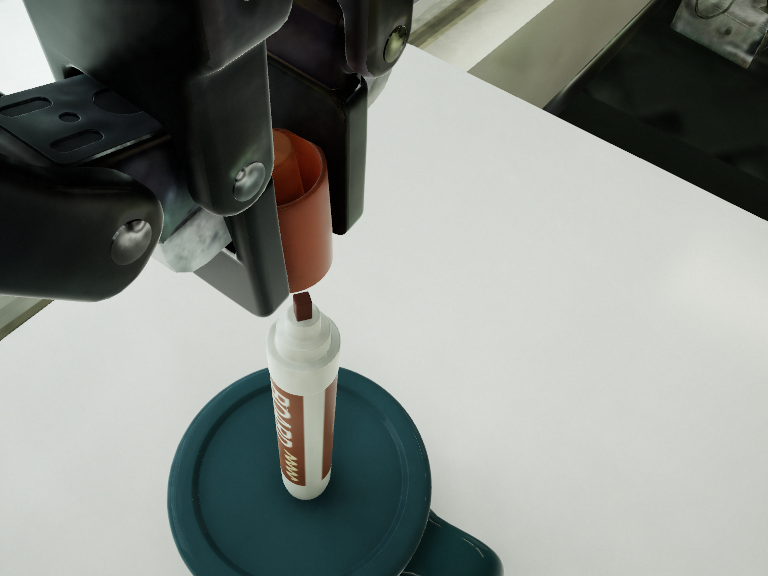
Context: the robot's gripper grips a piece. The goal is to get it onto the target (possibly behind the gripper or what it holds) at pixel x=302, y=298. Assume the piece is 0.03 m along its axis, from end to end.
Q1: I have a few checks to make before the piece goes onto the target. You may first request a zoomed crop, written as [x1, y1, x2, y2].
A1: [210, 150, 390, 330]
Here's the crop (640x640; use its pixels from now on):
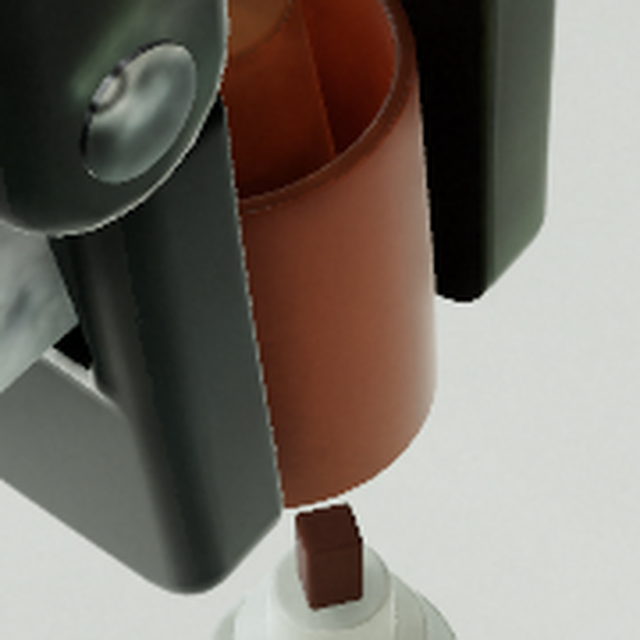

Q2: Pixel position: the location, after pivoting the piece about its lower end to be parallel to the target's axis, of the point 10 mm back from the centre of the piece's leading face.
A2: (274, 264)

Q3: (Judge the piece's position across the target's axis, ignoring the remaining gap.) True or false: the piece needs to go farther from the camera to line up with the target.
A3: False

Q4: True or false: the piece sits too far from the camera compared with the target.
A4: True

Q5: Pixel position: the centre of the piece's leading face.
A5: (280, 380)

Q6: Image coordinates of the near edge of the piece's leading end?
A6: (284, 513)

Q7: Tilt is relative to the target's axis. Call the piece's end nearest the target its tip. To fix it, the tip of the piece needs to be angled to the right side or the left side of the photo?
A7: It needs to be angled to the left side.

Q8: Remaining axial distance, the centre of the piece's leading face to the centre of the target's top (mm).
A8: 12 mm

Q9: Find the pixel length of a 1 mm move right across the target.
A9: 16.5

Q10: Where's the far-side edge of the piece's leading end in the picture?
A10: (276, 257)

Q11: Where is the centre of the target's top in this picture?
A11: (329, 527)

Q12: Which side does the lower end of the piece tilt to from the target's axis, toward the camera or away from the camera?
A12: away

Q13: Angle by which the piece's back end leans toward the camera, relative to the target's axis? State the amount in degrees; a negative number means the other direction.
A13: 2

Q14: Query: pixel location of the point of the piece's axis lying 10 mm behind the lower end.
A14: (256, 270)

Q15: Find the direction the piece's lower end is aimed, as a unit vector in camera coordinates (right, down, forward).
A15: [0.01, 0.55, 0.84]
